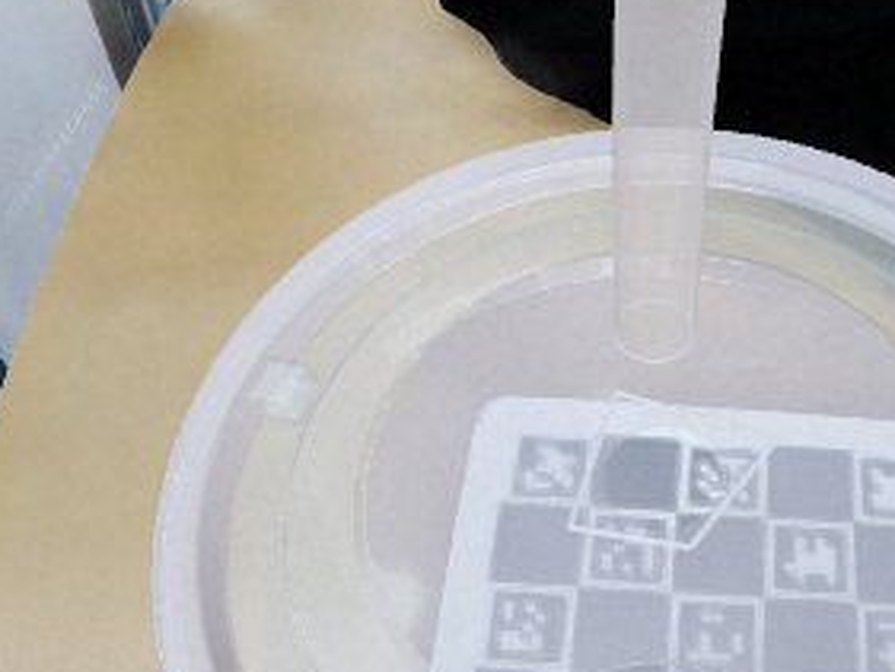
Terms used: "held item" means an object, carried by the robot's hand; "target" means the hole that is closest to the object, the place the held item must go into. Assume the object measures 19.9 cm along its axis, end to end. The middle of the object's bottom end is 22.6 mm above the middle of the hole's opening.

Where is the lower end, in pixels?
(655, 331)
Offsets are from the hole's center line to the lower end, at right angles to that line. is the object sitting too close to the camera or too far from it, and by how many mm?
too close to the camera, 3 mm
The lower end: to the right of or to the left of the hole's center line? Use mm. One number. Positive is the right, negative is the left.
-1
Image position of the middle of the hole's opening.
(668, 459)
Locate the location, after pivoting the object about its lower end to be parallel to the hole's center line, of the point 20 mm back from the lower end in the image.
(658, 114)
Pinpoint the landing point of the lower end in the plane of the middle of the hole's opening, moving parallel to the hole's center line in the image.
(656, 491)
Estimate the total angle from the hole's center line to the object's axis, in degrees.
1°
